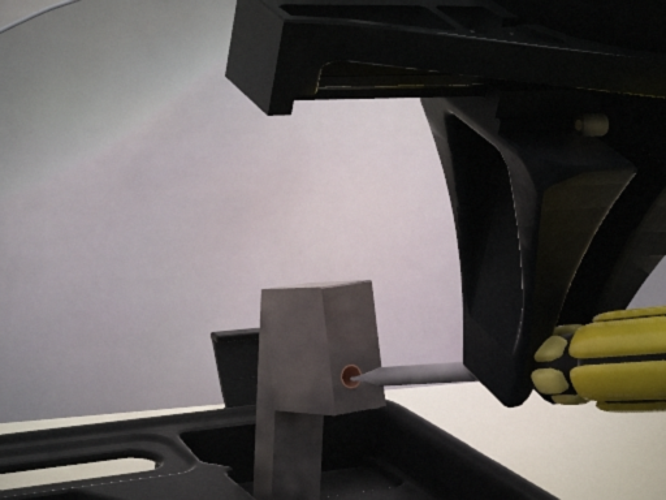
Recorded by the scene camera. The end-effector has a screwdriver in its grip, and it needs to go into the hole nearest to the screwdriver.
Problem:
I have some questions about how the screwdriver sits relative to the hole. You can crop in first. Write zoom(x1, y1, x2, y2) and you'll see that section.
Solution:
zoom(280, 300, 420, 440)
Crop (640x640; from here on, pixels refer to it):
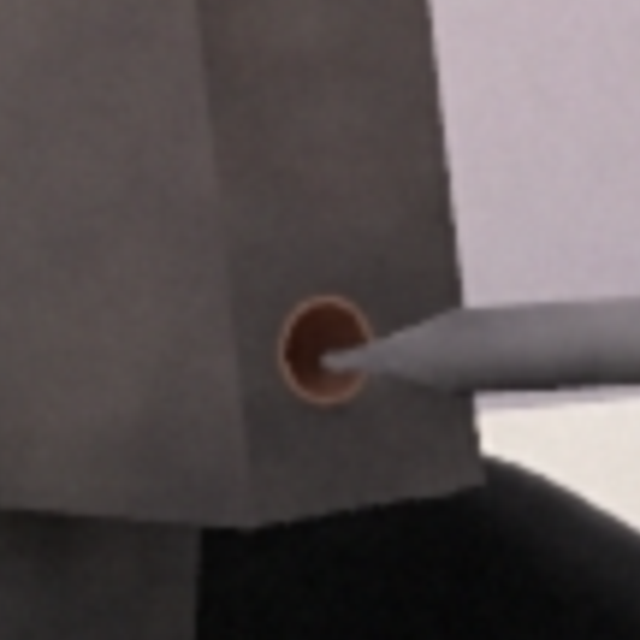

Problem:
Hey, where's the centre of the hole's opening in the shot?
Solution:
x=326, y=349

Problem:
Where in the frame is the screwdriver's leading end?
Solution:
x=359, y=358

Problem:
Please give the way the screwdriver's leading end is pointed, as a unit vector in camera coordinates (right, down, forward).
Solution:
[-0.48, 0.09, 0.87]

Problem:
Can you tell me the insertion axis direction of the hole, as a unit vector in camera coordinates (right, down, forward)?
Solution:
[-0.49, 0.04, 0.87]

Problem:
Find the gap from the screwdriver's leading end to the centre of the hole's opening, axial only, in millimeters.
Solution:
7.2

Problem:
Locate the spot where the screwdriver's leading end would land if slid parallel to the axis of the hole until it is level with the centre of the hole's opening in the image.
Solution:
x=298, y=355

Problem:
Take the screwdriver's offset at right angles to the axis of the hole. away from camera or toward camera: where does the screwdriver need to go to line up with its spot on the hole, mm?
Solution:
away from camera, 1.9 mm

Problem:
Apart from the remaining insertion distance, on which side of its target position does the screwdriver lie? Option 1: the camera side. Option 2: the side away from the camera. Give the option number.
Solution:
1

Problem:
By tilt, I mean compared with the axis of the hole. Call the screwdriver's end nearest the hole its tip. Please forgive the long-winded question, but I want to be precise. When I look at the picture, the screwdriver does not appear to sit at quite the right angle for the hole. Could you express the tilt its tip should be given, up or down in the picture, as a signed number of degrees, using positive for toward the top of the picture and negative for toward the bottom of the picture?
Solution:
+3°

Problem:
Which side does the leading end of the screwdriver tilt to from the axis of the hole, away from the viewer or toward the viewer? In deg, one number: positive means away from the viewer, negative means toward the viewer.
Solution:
1
